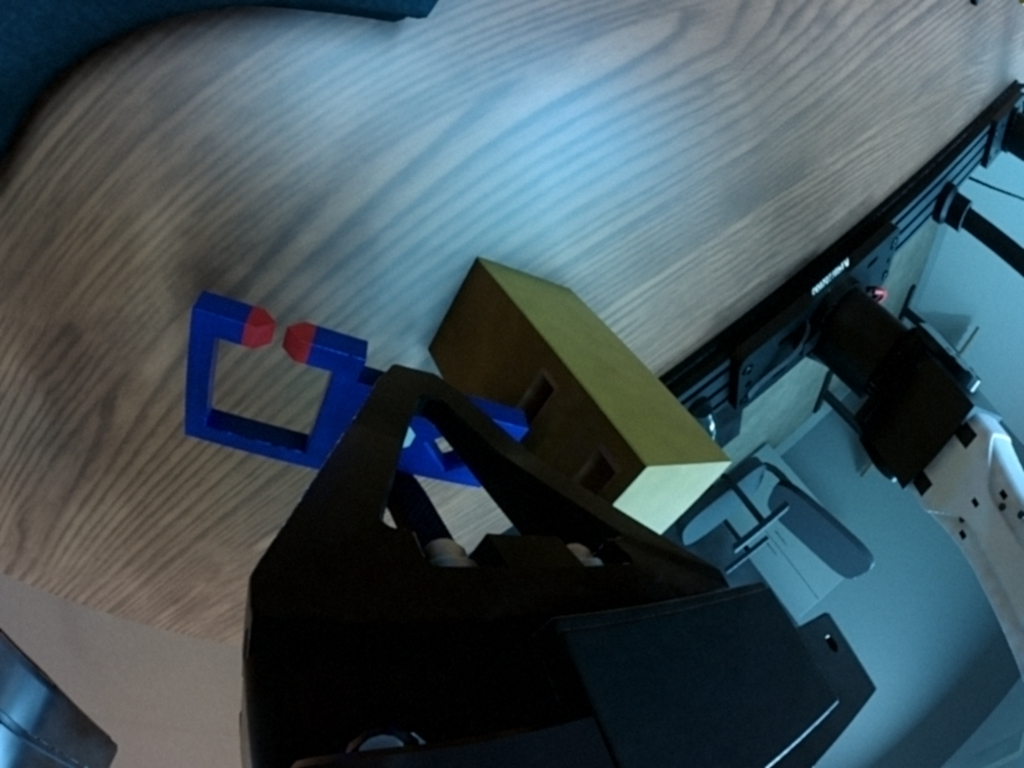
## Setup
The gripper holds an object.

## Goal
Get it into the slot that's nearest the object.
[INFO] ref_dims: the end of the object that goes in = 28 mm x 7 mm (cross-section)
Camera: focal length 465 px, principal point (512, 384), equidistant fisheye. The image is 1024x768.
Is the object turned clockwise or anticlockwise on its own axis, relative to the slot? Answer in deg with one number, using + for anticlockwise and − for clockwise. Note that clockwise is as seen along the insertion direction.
-6.0
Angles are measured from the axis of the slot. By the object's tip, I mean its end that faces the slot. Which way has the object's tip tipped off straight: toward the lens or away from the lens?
Toward the lens, by 11.5°.
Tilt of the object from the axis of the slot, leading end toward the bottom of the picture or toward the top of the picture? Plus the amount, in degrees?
9.6 degrees down
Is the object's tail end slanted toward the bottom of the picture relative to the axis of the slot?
no
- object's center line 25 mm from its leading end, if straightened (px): (424, 449)
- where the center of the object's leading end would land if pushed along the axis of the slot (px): (519, 452)
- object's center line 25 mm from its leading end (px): (418, 432)
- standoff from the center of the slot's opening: 7 mm
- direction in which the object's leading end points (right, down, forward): [0.85, 0.26, 0.45]
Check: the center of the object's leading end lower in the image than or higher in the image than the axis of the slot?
lower
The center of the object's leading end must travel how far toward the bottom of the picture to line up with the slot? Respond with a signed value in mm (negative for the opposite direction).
-10
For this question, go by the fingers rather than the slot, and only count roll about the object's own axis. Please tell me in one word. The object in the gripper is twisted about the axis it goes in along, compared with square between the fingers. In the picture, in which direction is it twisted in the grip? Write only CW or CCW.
CW
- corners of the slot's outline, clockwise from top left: (540, 371), (554, 389), (504, 461), (493, 442)
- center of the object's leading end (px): (501, 451)
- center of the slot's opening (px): (521, 417)
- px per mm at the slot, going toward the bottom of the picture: 3.4
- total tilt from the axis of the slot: 14.9 degrees
